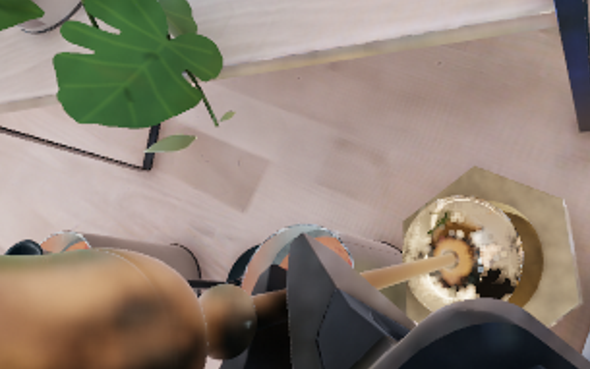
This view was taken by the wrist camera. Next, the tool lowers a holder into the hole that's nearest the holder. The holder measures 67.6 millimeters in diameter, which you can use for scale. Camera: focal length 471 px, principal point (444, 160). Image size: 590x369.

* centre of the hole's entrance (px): (483, 259)
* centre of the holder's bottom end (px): (461, 256)
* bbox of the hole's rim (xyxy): [427, 201, 543, 321]
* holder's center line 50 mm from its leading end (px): (441, 261)
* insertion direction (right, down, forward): [0.31, 0.28, 0.91]
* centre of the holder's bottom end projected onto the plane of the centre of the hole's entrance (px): (468, 258)
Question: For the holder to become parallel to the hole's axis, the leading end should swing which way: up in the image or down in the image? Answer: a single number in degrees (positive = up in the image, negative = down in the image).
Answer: -5.9
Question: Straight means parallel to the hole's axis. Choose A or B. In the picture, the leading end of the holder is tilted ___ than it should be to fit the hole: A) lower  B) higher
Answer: B
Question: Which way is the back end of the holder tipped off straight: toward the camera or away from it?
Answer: The back end is tipped toward the camera.
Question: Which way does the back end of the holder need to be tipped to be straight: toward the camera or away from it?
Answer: The back end needs to be tipped away from the camera.
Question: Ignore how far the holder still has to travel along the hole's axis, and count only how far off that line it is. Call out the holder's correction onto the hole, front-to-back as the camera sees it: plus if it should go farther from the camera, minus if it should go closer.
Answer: -8 mm
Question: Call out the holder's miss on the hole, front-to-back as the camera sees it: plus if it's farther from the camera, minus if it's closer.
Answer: +8 mm
